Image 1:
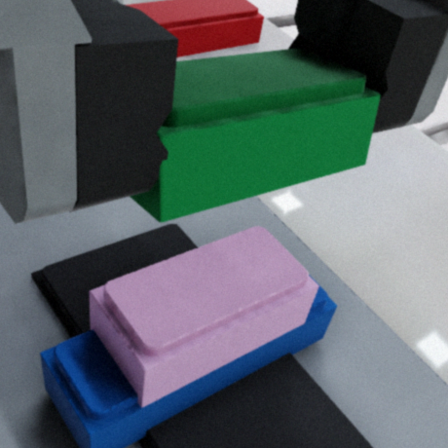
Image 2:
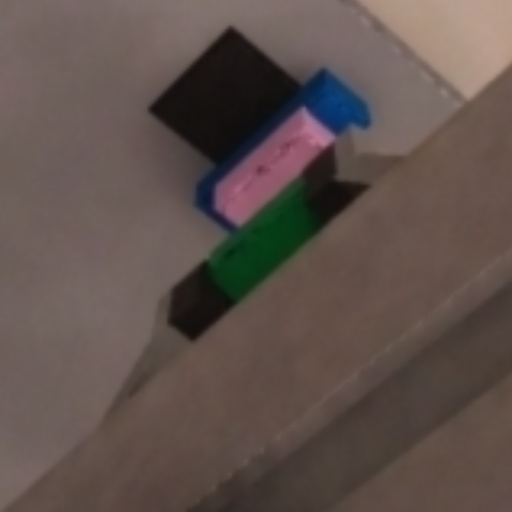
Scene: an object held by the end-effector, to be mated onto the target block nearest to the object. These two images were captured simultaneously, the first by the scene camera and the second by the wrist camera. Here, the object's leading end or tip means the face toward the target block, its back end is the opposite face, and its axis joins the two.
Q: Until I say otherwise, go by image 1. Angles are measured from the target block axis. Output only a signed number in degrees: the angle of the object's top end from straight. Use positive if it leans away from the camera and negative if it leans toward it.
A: 11
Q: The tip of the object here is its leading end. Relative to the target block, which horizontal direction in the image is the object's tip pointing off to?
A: Right
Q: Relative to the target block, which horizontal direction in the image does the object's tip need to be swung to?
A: Left
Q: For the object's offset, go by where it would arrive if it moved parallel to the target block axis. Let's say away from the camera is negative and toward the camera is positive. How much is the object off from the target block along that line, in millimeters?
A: -2.4 mm
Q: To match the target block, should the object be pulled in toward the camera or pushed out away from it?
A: Pulled in
